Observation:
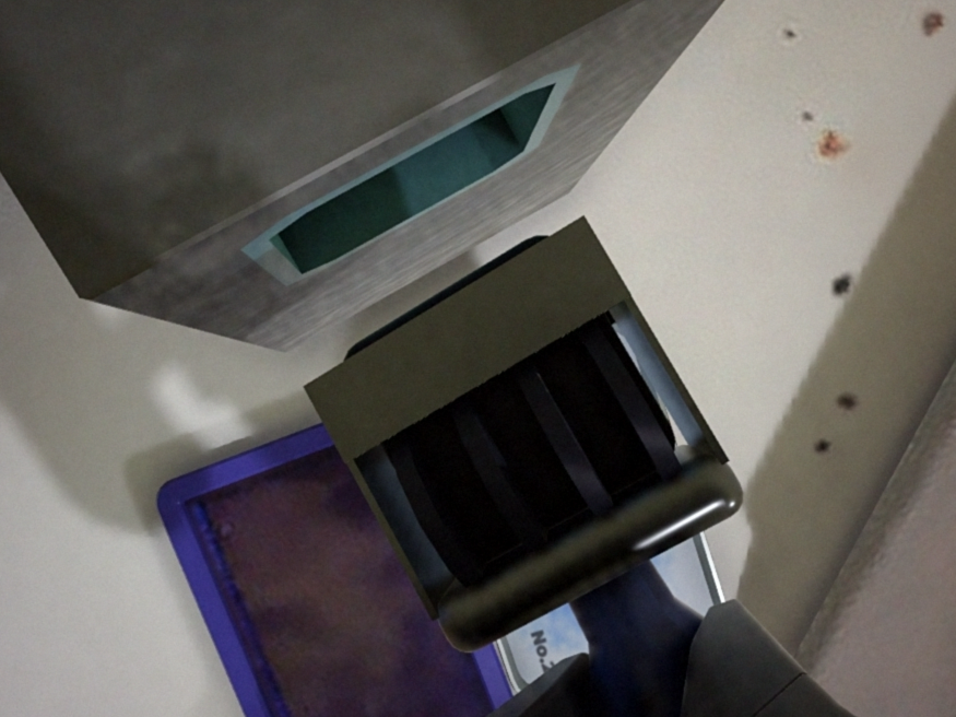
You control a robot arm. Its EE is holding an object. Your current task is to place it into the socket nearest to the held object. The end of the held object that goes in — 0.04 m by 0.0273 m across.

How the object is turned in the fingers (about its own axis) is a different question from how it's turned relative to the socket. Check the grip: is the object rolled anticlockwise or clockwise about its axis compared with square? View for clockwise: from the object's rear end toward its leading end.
Clockwise
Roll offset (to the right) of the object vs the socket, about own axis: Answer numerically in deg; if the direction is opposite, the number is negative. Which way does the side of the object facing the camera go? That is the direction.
-12
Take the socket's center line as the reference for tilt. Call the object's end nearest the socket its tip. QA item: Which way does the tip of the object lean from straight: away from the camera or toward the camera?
The tip leans 9° away from the camera.
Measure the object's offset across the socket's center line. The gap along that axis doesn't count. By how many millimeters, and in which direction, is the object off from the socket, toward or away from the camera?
11 mm toward the camera
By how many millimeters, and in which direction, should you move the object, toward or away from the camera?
11 mm away from the camera
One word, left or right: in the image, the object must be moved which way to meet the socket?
right
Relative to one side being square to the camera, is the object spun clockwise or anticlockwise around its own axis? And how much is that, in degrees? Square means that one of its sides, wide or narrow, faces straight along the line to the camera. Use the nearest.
6° anticlockwise
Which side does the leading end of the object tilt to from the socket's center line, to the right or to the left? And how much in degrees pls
0°
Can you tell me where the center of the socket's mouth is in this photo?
(415, 189)
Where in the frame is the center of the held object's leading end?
(446, 296)
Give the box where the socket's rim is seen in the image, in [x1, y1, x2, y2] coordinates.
[264, 74, 560, 276]
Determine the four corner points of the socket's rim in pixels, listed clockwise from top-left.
(264, 235), (560, 74), (521, 156), (304, 276)
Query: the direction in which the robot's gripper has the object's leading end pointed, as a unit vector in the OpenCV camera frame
[-0.49, -0.87, 0.08]
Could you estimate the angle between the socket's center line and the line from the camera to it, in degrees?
76
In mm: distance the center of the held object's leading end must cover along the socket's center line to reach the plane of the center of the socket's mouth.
17 mm
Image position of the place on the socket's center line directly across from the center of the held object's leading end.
(472, 289)
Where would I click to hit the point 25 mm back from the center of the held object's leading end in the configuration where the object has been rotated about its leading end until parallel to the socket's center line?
(536, 451)
